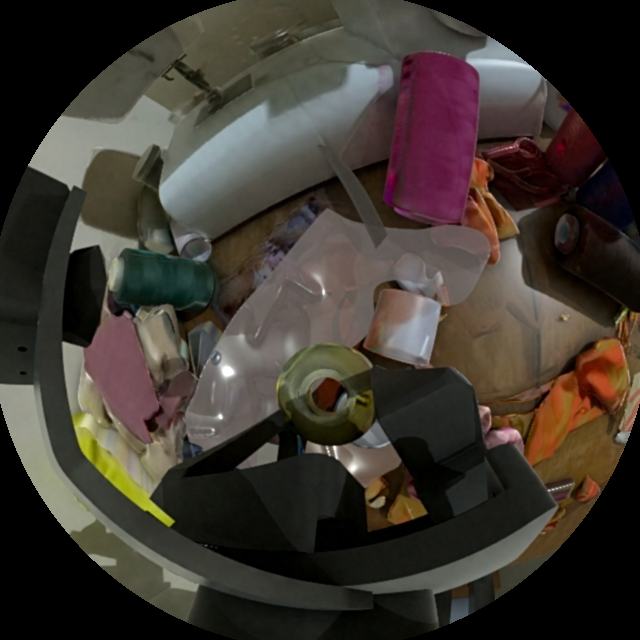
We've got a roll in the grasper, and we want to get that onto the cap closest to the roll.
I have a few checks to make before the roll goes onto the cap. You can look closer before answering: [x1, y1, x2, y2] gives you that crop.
[210, 290, 440, 520]
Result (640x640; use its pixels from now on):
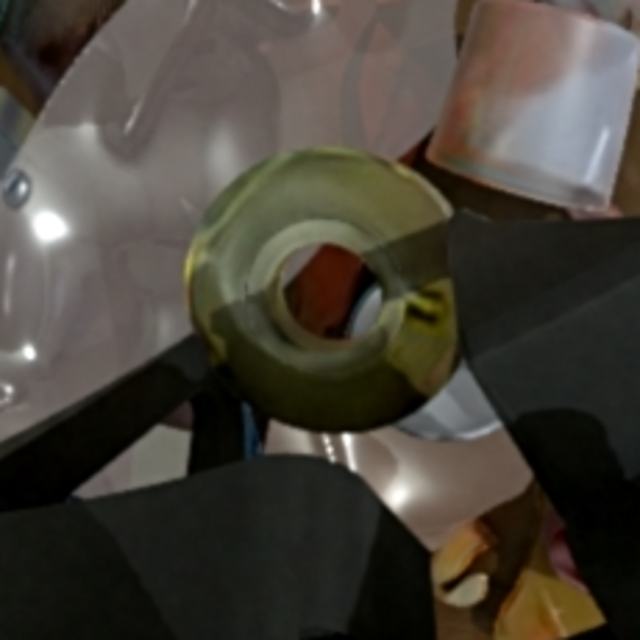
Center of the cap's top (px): [439, 357]
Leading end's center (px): [334, 288]
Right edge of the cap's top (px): [541, 364]
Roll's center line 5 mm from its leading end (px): [328, 294]
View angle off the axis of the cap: 25°
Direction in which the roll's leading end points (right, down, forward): [0.27, 0.10, 0.96]
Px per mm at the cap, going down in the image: 4.1
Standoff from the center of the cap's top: 10.9 mm
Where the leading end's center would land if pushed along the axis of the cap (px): [351, 274]
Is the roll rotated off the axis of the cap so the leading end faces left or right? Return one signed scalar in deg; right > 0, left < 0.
-7
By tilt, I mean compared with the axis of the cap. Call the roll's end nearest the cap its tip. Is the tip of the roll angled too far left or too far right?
Too far left
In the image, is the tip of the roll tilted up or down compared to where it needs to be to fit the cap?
down
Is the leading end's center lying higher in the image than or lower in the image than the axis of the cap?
Higher
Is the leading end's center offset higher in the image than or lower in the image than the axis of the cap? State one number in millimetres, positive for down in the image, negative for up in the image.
-17.4
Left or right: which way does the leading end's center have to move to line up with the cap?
Right
